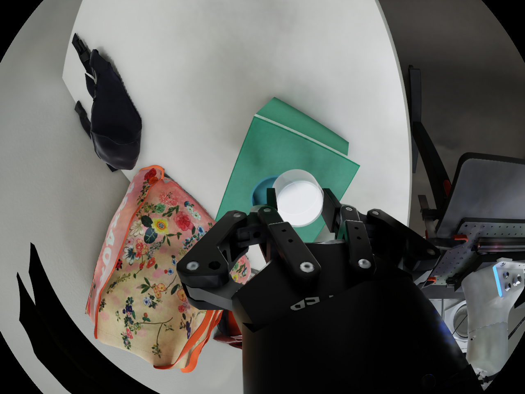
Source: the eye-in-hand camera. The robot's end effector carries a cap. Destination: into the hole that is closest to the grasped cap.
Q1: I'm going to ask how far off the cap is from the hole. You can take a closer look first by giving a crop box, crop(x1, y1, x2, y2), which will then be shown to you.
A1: crop(220, 100, 390, 270)
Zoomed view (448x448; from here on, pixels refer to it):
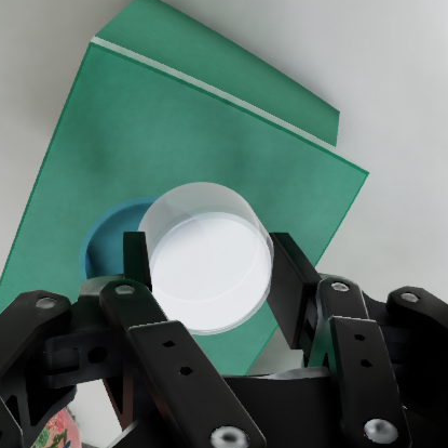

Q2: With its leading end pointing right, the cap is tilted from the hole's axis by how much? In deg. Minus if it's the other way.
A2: -1

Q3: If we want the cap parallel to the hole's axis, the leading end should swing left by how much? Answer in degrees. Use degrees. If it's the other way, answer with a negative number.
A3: -1

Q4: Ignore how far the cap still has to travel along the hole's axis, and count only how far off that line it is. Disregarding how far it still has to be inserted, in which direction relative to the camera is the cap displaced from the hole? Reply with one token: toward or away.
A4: toward

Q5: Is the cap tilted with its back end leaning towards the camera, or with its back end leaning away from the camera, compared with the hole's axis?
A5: Towards

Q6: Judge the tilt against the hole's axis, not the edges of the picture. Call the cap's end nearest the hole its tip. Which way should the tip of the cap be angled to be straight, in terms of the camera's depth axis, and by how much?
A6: Toward the camera, 5°

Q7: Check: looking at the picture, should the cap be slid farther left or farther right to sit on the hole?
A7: Farther left

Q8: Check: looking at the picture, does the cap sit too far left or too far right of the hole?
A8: Too far right

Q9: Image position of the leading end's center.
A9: [198, 244]

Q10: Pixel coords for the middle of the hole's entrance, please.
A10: [148, 263]

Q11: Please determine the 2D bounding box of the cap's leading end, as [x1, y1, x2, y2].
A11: [135, 182, 259, 302]

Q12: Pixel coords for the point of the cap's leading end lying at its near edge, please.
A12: [185, 183]

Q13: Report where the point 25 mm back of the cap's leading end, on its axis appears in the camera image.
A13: [210, 273]

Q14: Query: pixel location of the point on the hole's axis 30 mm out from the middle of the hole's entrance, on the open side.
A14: [153, 307]

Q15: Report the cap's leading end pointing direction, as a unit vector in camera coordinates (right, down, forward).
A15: [0.00, -0.37, 0.93]

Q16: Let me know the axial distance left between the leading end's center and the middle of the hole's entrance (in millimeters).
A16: 3.7 mm

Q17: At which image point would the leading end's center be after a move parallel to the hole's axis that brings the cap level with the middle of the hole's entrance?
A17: [197, 240]

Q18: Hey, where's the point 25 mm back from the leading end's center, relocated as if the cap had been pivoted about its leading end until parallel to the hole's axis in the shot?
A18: [209, 279]

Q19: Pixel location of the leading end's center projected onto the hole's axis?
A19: [149, 268]
